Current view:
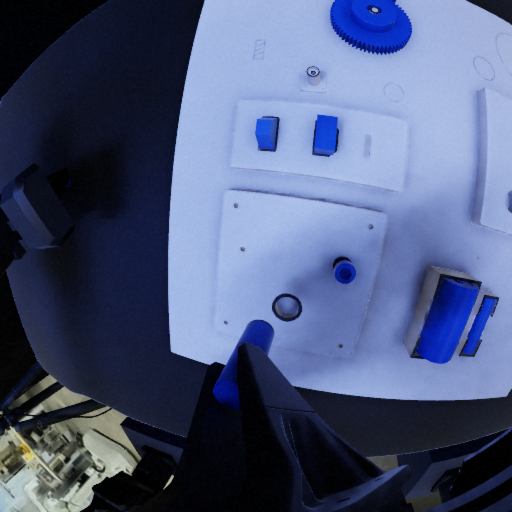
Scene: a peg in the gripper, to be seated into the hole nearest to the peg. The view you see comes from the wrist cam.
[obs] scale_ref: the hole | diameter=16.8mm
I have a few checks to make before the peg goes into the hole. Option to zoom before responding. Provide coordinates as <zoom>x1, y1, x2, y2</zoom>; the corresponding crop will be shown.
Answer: <zoom>150, 200, 360, 410</zoom>
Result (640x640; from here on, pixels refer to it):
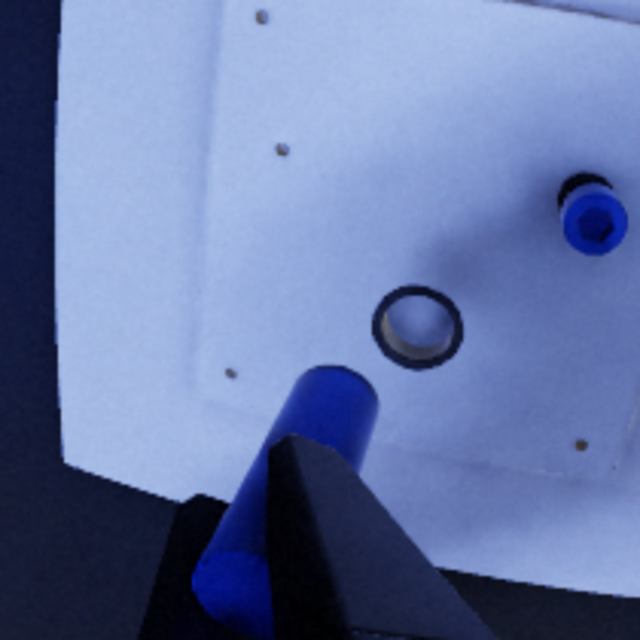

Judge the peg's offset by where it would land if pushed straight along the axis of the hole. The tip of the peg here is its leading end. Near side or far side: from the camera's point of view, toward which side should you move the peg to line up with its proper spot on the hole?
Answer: Far side

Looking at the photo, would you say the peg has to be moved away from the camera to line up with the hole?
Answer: Yes

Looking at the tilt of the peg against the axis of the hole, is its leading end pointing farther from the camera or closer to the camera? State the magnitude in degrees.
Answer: closer, 1 degree
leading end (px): (335, 401)
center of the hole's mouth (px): (417, 329)
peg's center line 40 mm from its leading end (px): (271, 550)
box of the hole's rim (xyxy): [382, 295, 453, 361]
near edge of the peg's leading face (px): (348, 365)
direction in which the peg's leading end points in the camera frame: [0.23, -0.25, 0.94]
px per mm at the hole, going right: 4.2
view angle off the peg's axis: 34 degrees
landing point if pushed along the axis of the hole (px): (380, 301)
